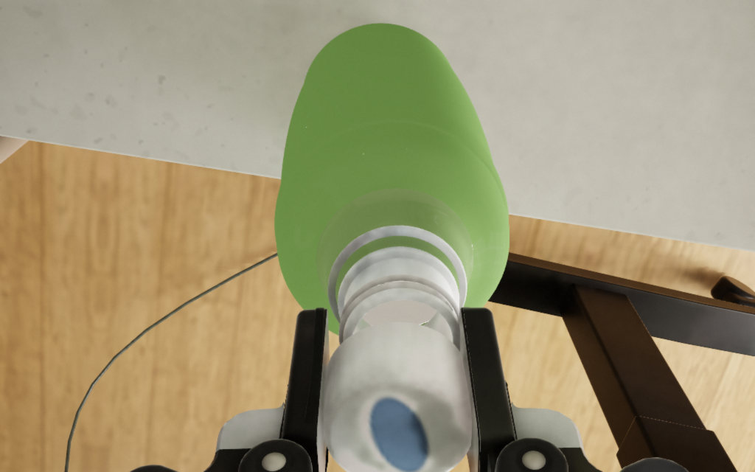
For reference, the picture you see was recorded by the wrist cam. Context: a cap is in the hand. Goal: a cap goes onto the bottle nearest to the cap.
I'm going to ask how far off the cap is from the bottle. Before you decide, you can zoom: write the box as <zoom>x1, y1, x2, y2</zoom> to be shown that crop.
<zoom>260, 202, 530, 472</zoom>
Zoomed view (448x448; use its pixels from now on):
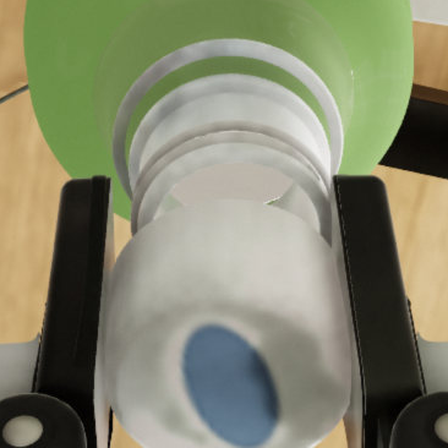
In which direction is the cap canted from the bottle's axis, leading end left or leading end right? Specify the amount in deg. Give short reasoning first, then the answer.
Leading end at [226, 293]
10 mm back along its center line: [228, 347]
If it were straight, that would be at [228, 341]
The difference has a component of 0.6 px left
At about 8.27 px/mm, that's 0.6 / 8.27 = 0.1 mm
Its back end leans asin(0.1 / 10) = 1° that way, so its leading end points right
Answer: 1° right
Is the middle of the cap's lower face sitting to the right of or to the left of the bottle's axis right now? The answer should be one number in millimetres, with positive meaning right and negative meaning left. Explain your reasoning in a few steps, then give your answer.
Leading end at [226, 293], bottle at [236, 238]
Gap along the axis ≈ 6.0 mm
Pushed straight on, it lands at [224, 267]
Its miss has a component of 13.5 px left
Scale that way ≈ 7.65 px/mm
Offset = 13.5 / 7.65 = 1.8 mm
Answer: -1.8
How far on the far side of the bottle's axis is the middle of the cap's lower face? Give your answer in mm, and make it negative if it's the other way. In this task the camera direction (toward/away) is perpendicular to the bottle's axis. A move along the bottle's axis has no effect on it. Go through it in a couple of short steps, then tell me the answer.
Leading end at [226, 293], bottle at [236, 238]
Gap along the axis ≈ 6.0 mm
Pushed straight on, it lands at [224, 267]
Its miss has a component of 28.6 px to the far side
Scale that way ≈ 6.49 px/mm
Offset = 28.6 / 6.49 = 4.4 mm
Answer: 4.4
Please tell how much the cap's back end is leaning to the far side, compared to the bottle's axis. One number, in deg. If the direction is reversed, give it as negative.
5
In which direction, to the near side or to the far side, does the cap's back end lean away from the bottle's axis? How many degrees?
5° to the far side
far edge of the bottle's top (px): [241, 320]
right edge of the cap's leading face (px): [343, 286]
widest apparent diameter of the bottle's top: 199 px
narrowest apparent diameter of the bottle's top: 168 px
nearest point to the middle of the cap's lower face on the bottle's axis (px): [238, 263]
